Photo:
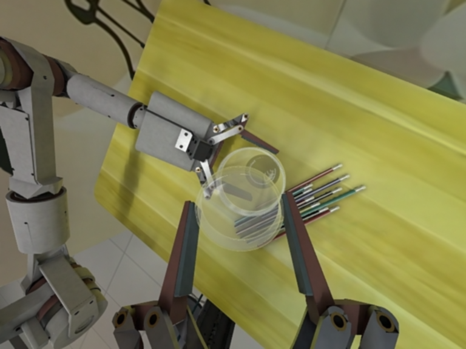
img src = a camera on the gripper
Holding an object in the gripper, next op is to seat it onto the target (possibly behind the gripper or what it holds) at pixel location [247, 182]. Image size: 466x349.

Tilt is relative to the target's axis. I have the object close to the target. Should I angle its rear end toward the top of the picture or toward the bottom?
Top

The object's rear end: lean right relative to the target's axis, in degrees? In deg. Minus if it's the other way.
10

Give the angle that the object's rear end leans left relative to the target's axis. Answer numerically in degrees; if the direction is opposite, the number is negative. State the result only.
-10

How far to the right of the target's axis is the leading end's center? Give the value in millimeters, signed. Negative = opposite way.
-5.7

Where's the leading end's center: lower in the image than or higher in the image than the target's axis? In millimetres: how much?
19.3 mm lower

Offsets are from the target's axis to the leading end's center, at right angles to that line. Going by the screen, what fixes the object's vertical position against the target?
Bring it higher
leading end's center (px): (239, 205)
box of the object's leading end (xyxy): [199, 165, 280, 240]
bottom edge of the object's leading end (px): (239, 240)
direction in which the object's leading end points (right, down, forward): [0.10, -0.23, 0.97]

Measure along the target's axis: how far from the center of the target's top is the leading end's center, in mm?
Unclear from nearly end-on: about 6 to 20 mm. A side view would help.
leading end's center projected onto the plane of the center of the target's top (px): (241, 202)
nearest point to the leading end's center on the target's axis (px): (245, 184)
